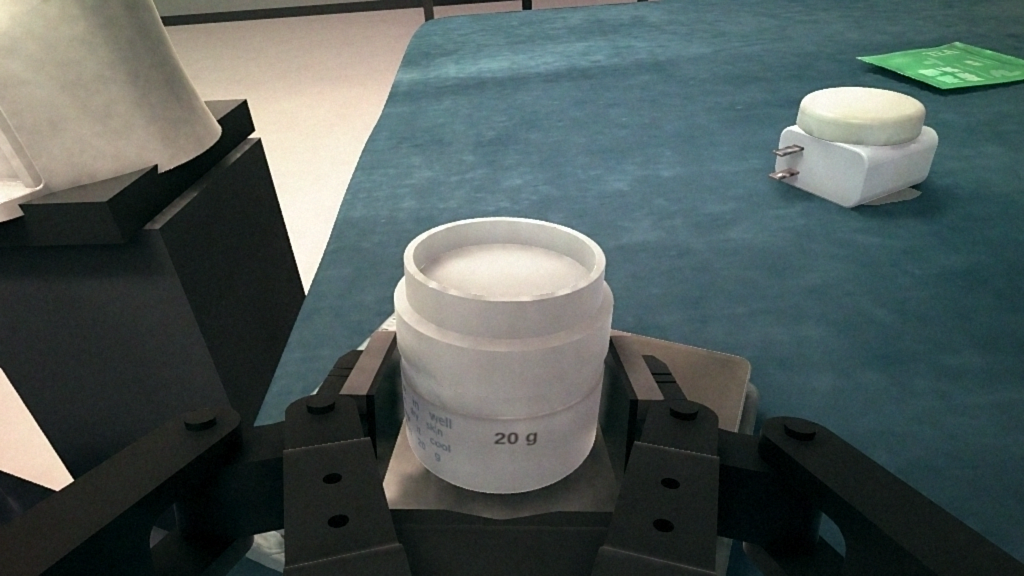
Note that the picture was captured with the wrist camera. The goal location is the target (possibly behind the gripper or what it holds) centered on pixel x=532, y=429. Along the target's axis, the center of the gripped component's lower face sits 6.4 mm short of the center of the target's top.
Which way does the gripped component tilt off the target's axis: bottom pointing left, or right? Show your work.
Bottom at [501, 428]
30 mm back along its center line: [503, 327]
If it were straight, that would be at [492, 334]
The difference has a component of 11.7 px right
At about 4.32 px/mm, that's 11.7 / 4.32 = 2.7 mm
Its back end leans asin(2.7 / 30) = 5° that way, so its bottom points left
So: Left
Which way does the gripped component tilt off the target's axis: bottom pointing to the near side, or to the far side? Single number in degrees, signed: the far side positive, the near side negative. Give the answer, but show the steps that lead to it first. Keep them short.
Bottom at [501, 428]
30 mm back along its center line: [503, 327]
If it were straight, that would be at [492, 334]
The difference has a component of 7.1 px to the far side
At about 2.59 px/mm, that's 7.1 / 2.59 = 2.7 mm
Its back end leans asin(2.7 / 30) = 5° that way, so its bottom points to the near side
So: -5
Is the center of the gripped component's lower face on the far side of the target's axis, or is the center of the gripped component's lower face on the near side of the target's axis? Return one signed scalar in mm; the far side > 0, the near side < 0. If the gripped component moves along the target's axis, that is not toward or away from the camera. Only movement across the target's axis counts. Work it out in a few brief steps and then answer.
Bottom at [501, 428], target at [532, 429]
Gap along the axis ≈ 6.4 mm
Pushed straight on, it lands at [502, 446]
Its miss has a component of 13.9 px to the near side
Scale that way ≈ 2.81 px/mm
Offset = 13.9 / 2.81 = 4.9 mm
So: -4.9
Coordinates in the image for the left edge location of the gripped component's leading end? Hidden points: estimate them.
[408, 429]
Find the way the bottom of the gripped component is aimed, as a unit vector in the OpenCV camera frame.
[-0.03, 0.89, 0.46]
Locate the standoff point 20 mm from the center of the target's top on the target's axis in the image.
[529, 372]
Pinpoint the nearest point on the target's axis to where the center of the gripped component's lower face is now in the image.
[531, 412]
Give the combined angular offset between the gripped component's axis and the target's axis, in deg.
7
